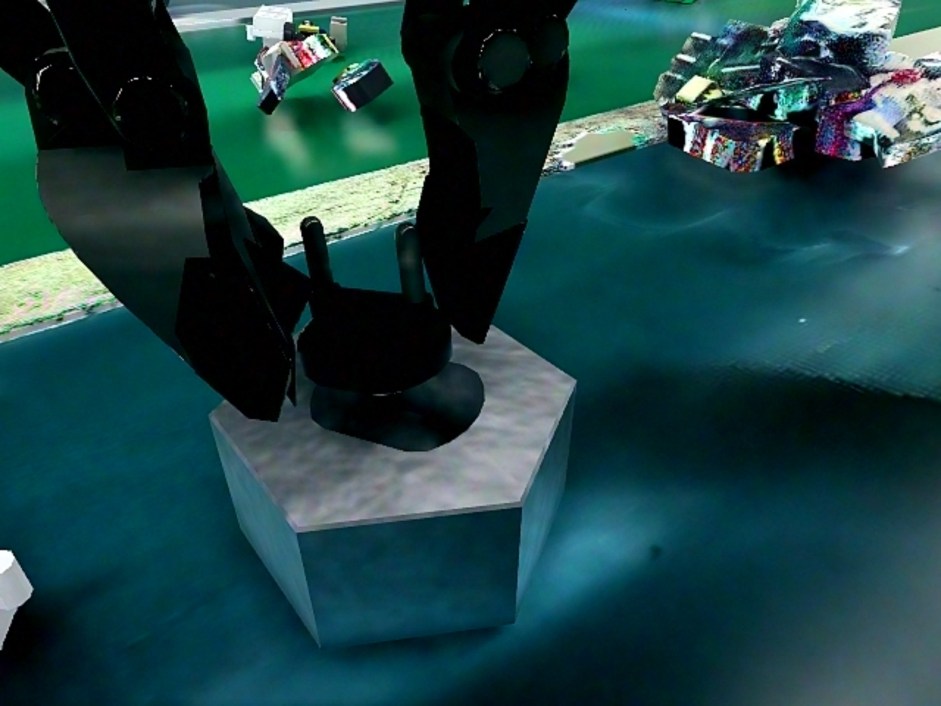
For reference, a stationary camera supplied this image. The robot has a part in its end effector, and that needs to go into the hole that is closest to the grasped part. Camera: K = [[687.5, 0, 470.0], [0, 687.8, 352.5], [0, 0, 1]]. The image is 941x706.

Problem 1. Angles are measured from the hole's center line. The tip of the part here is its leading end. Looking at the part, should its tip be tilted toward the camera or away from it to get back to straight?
away
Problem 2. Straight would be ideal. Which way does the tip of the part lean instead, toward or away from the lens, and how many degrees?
Toward the lens, 6°
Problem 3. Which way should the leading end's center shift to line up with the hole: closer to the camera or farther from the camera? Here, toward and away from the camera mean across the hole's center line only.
closer
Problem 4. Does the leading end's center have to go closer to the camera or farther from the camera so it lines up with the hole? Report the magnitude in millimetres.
3.6 mm closer
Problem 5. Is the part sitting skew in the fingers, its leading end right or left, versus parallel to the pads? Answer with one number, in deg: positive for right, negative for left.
0
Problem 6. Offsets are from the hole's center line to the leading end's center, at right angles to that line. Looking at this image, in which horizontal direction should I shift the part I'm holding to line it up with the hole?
To the right.
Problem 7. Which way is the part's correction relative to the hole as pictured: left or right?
Right
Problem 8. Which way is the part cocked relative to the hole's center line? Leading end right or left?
right
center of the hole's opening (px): (398, 394)
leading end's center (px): (378, 359)
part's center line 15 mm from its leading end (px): (367, 288)
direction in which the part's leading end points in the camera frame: [0.07, 0.86, 0.50]
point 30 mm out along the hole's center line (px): (387, 256)
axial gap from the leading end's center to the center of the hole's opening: 6.3 mm
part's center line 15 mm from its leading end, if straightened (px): (372, 291)
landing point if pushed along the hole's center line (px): (381, 385)
